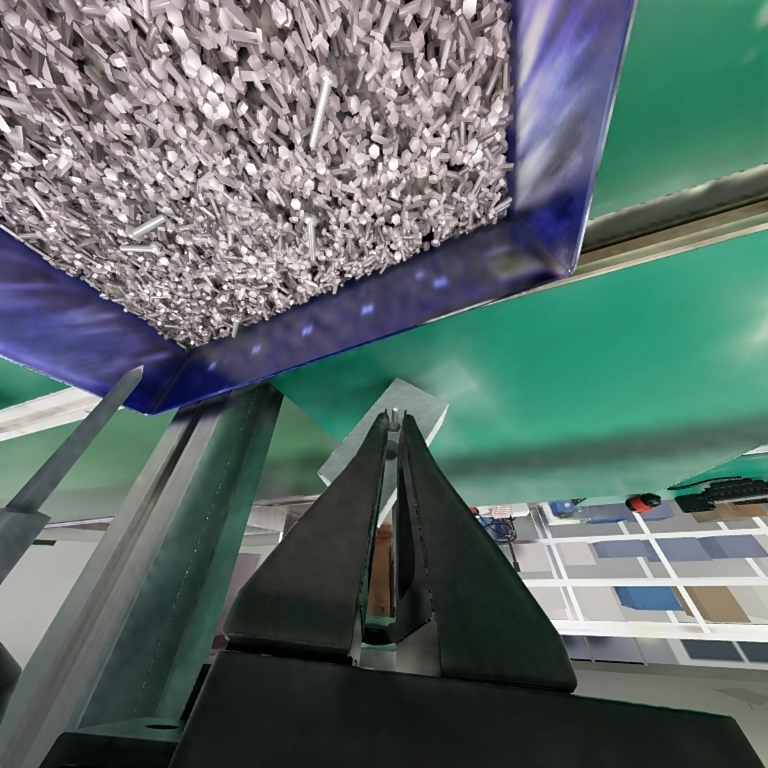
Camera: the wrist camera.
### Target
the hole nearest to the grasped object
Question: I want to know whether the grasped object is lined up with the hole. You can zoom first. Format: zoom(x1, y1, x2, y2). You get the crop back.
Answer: zoom(350, 390, 450, 490)
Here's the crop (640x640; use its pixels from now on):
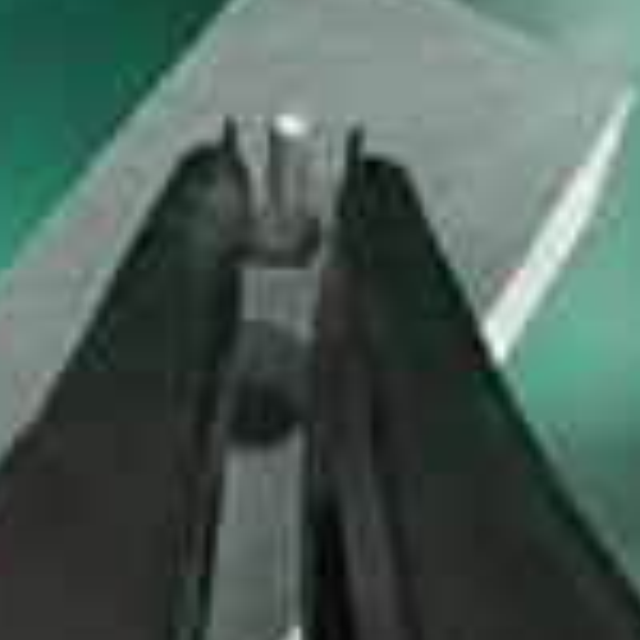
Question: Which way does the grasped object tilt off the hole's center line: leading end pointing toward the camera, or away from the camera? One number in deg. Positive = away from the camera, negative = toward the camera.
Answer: 0
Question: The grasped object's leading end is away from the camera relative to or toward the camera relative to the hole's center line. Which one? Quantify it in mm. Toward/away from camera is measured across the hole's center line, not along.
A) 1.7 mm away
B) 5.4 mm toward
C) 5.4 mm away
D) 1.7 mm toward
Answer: A
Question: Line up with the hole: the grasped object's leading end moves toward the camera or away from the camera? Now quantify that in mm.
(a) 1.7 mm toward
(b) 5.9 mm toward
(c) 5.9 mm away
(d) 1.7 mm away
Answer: a
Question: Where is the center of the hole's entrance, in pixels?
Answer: (250,385)
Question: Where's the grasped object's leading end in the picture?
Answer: (282,247)
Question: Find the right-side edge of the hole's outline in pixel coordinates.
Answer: (311,386)
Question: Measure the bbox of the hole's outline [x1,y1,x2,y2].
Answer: [191, 329, 310, 443]
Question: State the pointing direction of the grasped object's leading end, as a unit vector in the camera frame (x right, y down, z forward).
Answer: [0.01, 0.60, 0.80]
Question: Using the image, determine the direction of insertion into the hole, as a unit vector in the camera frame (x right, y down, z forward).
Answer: [0.02, 0.61, 0.79]
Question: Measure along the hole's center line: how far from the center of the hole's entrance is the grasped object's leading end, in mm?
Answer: 22.0 mm
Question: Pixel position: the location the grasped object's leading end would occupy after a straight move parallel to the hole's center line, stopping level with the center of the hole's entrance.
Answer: (279,366)
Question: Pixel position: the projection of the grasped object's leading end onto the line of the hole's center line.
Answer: (249,269)
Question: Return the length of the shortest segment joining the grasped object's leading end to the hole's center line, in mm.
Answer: 3.0 mm
